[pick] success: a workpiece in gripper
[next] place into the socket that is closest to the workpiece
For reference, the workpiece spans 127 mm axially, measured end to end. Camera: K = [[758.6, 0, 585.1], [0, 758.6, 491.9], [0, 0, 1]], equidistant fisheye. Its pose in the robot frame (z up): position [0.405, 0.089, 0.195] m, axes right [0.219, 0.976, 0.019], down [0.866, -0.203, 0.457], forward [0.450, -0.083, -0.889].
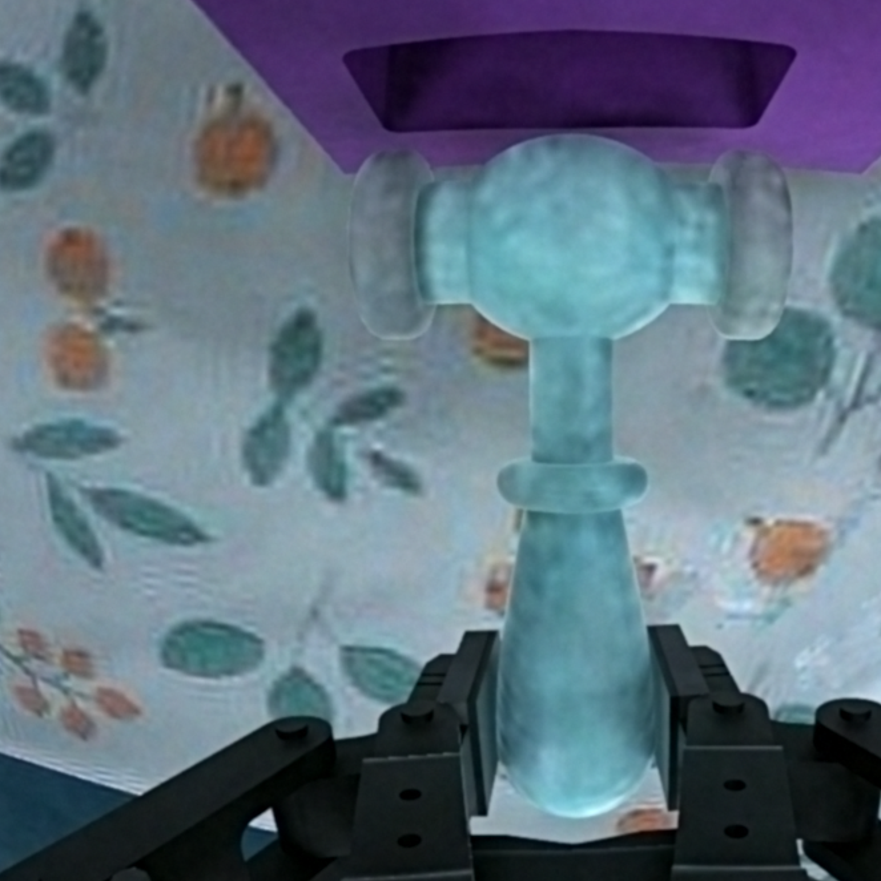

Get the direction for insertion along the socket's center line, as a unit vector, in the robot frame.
[-0.89, 0.20, -0.40]
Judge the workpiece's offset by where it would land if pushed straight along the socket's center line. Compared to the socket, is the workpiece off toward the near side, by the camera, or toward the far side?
Toward the far side, 5.7 mm.
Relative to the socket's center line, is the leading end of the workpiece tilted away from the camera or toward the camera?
toward
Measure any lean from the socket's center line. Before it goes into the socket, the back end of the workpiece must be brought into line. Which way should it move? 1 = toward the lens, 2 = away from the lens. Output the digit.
1
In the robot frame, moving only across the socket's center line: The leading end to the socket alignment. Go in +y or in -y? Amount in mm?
+y, 0.4 mm
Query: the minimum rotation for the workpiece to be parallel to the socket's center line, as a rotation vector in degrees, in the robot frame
[-1, -5, 0]
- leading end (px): [570, 139]
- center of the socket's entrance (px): [569, 85]
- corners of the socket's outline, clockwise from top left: [333, 46], [805, 41], [752, 133], [388, 137]
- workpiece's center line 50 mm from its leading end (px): [570, 418]
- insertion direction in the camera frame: [-0.01, -1.00, -0.06]
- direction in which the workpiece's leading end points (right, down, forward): [0.00, -0.99, -0.15]
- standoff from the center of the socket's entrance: 8.2 mm
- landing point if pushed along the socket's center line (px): [570, 99]
